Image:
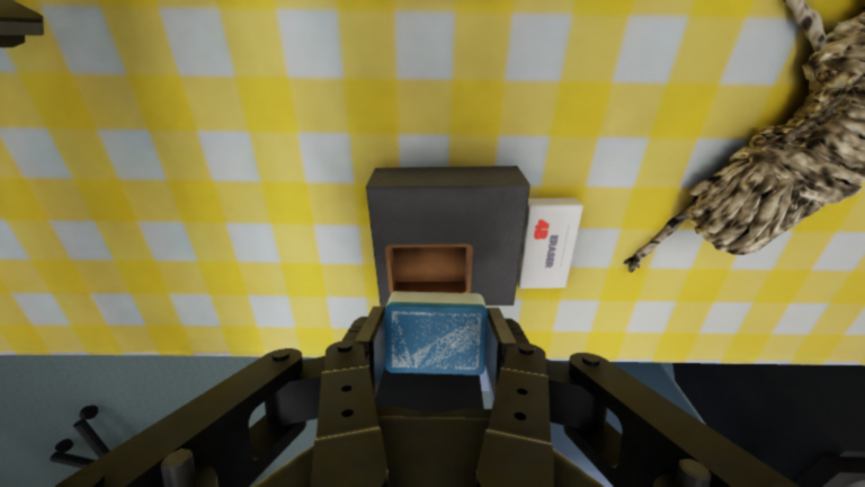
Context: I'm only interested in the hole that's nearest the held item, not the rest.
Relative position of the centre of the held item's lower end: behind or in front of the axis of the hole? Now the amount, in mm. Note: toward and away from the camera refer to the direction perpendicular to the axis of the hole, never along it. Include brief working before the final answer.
Leading end at (435,321), hole at (429,271)
Gap along the axis ≈ 39.0 mm
Pushed straight in, it lands at (435,273)
Its miss has a component of 2.6 px away from the viewer
Scale that way ≈ 1.44 px/mm
Offset = 2.6 / 1.44 = 1.8 mm
Answer: Behind, 1.8 mm
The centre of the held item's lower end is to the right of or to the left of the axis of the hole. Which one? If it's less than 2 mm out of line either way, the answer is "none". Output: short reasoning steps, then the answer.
Leading end at (435,321), hole at (429,271)
Gap along the axis ≈ 39.0 mm
Pushed straight in, it lands at (435,273)
Its miss has a component of 6.3 px to the right
Scale that way ≈ 1.75 px/mm
Offset = 6.3 / 1.75 = 3.6 mm
Answer: Right
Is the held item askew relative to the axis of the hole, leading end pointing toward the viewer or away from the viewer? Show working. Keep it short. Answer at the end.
Leading end at (435,321)
10 mm back along its center line: (435,331)
If it were straight, that would be at (436,337)
The difference has a component of 5.3 px toward the viewer
At about 1.64 px/mm, that's 5.3 / 1.64 = 3.2 mm
Its tail end leans asin(3.2 / 10) = 19° that way, so its leading end points away from the viewer
Answer: Away
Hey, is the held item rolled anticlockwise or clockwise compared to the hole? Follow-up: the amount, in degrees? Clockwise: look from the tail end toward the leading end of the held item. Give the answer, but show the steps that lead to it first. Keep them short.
Across its leading end, its midline runs from (391,320) to (480,323)
Matched to the hole, that would run from (391,321) to (480,321)
So it's rolled about 2° clockwise
Answer: Clockwise, 2°
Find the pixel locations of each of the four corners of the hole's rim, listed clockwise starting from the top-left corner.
(389,247), (468,246), (466,292), (393,293)
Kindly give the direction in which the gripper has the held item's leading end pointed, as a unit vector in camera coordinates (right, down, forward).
[0.02, -0.20, 0.98]
